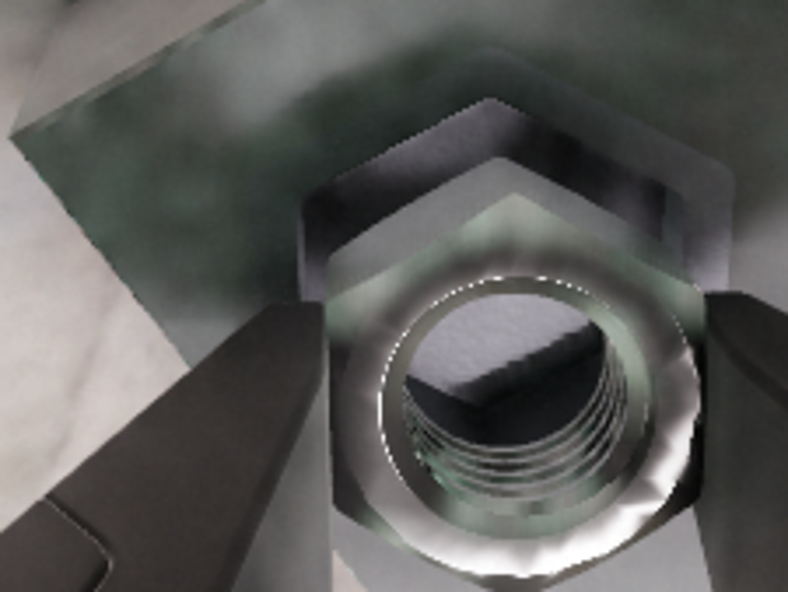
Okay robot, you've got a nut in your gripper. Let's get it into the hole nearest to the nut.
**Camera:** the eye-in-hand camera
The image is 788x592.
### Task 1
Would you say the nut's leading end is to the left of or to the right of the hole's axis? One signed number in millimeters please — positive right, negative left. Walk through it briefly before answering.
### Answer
Leading end at (498, 341), hole at (489, 293)
Gap along the axis ≈ 5.7 mm
Pushed straight in, it lands at (493, 295)
Its miss has a component of 3.5 px right
Scale that way ≈ 13.77 px/mm
Offset = 3.5 / 13.77 = 0.3 mm
So: 0.3
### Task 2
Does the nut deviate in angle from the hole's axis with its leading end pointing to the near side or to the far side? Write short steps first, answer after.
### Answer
If it were straight, the nut would be seen about 35° from end-on
It's seen about 20° from end-on
Its tail end leans 35 - 20 = 15° to the near side, so its leading end points to the far side
So: Far side
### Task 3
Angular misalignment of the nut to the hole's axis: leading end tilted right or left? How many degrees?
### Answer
Left, 3°
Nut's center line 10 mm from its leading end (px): (513, 394)
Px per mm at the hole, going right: 13.8
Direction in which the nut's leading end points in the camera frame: [0.00, -0.18, 0.98]
